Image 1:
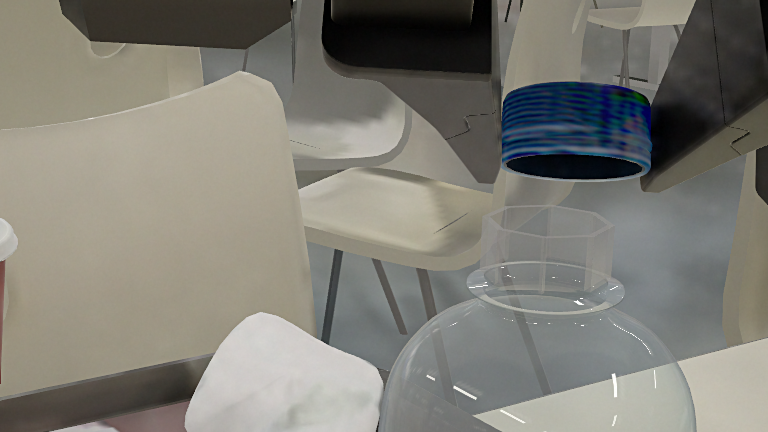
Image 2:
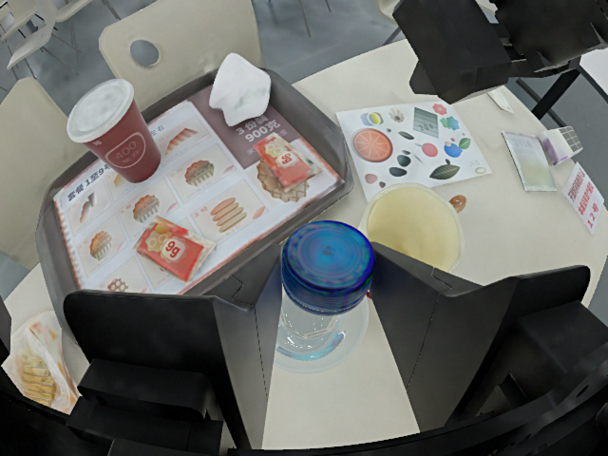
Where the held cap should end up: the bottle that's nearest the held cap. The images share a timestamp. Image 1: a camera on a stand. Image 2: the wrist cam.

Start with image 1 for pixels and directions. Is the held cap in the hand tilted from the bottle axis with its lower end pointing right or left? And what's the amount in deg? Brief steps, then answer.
Lower end at [573, 168]
10 mm back along its center line: [575, 123]
If it were straight, that would be at [576, 122]
The difference has a component of 1.2 px left
At about 4.71 px/mm, that's 1.2 / 4.71 = 0.3 mm
Its tail end leans asin(0.3 / 10) = 2° that way, so its lower end points right
So: 2° right
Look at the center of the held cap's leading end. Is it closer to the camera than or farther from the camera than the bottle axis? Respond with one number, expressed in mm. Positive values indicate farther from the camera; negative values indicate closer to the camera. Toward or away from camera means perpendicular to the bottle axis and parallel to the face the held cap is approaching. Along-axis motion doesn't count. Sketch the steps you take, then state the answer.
Lower end at [573, 168], bottle at [548, 220]
Gap along the axis ≈ 9.4 mm
Pushed straight on, it lands at [570, 211]
Its miss has a component of 11.2 px farther from the camera
Scale that way ≈ 1.19 px/mm
Offset = 11.2 / 1.19 = 9.4 mm
So: 9.4
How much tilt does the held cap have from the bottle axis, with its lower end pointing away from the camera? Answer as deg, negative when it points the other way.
-23
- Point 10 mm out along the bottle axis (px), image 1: [550, 174]
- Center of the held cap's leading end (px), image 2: [325, 277]
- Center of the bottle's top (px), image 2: [309, 304]
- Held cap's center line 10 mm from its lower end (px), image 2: [328, 261]
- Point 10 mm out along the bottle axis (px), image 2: [310, 301]
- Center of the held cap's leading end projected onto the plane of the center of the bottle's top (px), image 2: [323, 281]
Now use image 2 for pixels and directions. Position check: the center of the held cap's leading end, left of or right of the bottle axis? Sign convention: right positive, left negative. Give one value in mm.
5.5
